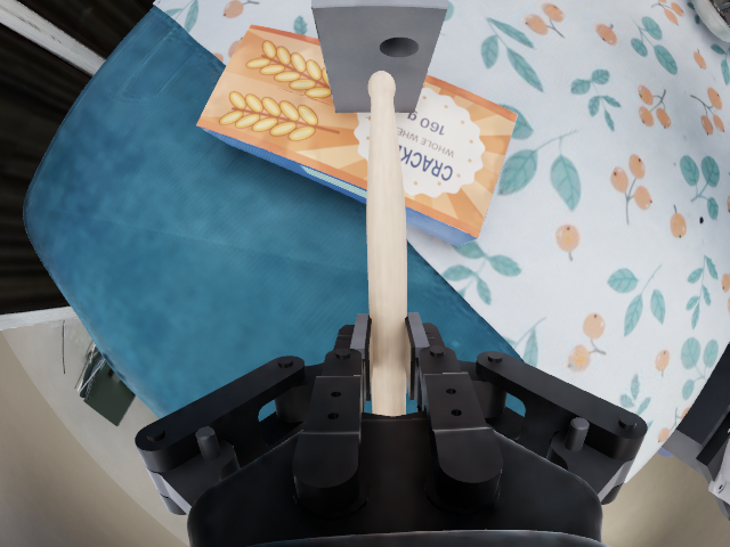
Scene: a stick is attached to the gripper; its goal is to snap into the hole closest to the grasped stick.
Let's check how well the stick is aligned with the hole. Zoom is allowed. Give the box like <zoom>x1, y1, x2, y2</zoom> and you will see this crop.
<zoom>330, 0, 470, 140</zoom>
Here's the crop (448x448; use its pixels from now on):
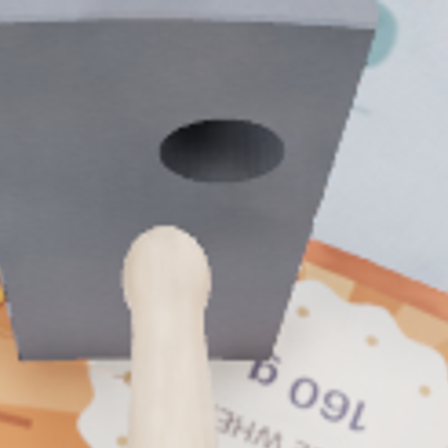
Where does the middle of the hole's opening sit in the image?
(222, 152)
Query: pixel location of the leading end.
(164, 228)
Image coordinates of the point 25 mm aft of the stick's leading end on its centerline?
(171, 412)
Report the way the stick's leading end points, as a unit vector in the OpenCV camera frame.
[-0.03, -0.98, -0.20]
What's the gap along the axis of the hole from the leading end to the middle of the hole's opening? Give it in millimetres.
12 mm
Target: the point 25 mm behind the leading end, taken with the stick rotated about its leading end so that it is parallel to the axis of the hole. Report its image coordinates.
(168, 403)
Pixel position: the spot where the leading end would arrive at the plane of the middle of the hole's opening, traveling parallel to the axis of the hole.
(161, 153)
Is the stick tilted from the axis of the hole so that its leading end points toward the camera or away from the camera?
Toward
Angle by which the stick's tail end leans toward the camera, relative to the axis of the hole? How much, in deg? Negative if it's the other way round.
-9
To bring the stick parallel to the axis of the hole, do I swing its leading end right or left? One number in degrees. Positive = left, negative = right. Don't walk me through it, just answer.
-1
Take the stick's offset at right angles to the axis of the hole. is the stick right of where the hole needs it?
no
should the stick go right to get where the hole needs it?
yes
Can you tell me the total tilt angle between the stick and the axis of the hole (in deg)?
9 degrees
